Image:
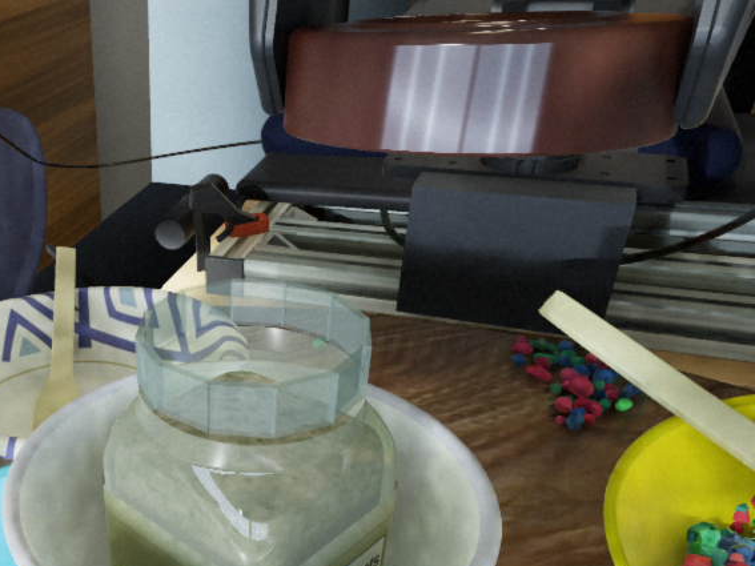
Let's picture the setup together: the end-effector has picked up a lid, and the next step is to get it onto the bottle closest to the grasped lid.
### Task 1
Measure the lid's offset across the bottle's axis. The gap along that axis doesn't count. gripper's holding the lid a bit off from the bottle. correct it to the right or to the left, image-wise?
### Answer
to the left
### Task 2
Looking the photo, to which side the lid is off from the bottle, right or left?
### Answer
Right
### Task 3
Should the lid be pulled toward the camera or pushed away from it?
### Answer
pushed
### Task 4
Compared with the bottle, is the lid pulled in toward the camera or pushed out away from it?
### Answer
Pulled in
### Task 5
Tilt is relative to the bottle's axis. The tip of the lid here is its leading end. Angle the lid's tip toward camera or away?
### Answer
away
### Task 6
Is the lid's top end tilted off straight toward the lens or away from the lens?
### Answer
Away from the lens, 7.5 degrees.
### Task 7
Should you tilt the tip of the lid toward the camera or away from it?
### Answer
away
